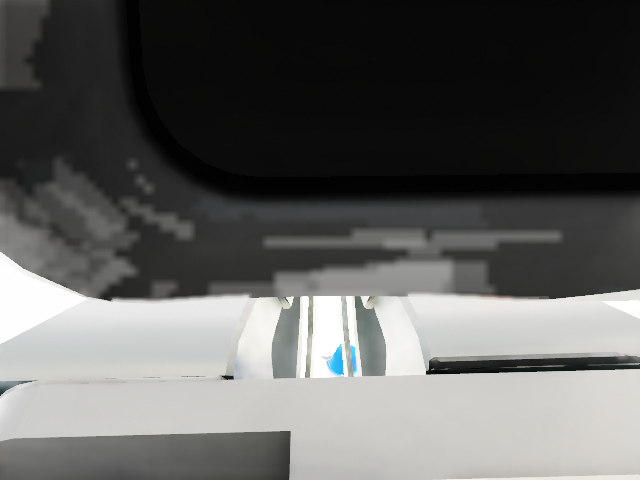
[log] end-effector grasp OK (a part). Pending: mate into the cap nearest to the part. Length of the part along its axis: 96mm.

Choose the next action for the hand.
Tilt the part's top 3 deg to the left, pivoting on its lower end. Shift the part 5 mm to the right. Then guide it straight in.

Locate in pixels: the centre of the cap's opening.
(343, 359)

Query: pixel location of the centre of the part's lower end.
(326, 357)

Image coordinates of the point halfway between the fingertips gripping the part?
(322, 212)

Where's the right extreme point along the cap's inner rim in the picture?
(359, 357)

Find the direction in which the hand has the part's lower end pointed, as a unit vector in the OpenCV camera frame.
[0.02, 0.55, 0.84]

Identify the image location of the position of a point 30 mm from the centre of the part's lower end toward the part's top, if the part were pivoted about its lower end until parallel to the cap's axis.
(318, 311)
